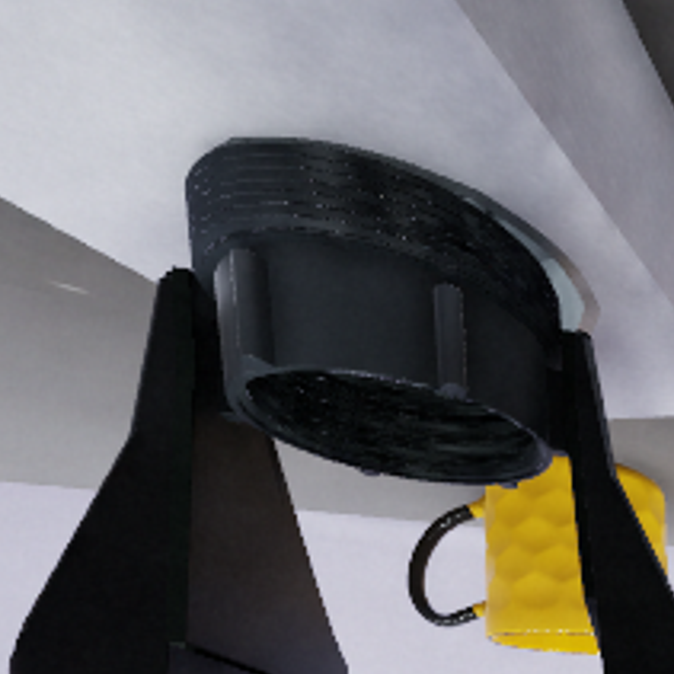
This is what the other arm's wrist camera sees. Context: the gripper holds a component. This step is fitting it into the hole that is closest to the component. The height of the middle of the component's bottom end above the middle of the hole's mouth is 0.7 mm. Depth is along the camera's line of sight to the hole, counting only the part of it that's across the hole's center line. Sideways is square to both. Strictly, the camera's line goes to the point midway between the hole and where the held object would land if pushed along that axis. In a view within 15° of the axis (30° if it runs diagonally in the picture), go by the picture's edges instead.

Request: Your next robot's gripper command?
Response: Move the component 4.3 mm to the right and 3.4 mm further from the camera. Then push it straight in.
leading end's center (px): [392, 260]
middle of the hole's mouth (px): [419, 275]
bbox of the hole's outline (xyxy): [215, 153, 584, 355]
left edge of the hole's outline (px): [214, 213]
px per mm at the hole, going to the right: 6.4
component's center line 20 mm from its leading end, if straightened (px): [398, 371]
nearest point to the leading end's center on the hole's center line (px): [420, 278]
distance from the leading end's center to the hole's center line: 5.5 mm
